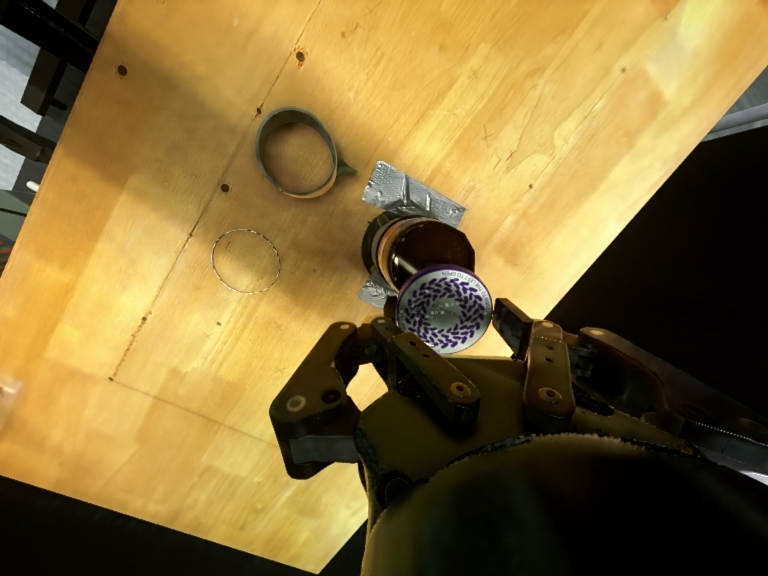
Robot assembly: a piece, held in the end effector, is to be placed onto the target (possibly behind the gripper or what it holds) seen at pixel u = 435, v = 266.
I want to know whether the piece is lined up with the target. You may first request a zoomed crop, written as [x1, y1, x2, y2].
[340, 170, 600, 430]
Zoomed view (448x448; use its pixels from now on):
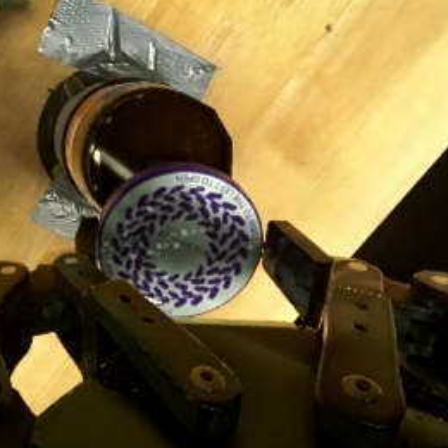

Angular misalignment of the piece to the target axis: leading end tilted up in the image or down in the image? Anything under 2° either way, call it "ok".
Up

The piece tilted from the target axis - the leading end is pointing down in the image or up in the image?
Up

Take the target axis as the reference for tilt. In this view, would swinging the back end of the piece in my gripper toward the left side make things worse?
Yes

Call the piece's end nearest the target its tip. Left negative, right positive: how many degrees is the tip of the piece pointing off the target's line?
9°

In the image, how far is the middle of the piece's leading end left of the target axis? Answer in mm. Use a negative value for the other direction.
-3.7

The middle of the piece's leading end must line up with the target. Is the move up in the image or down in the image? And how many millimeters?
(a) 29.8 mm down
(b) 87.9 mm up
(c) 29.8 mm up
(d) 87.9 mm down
c

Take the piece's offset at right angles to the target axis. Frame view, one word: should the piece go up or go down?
up

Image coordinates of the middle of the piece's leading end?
(175, 239)

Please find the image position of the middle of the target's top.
(165, 166)

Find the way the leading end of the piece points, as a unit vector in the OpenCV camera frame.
[0.07, -0.31, 0.95]

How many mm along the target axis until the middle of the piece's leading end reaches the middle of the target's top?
7.6 mm

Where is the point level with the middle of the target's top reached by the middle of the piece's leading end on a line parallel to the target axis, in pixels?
(169, 233)

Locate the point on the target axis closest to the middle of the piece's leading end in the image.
(171, 169)
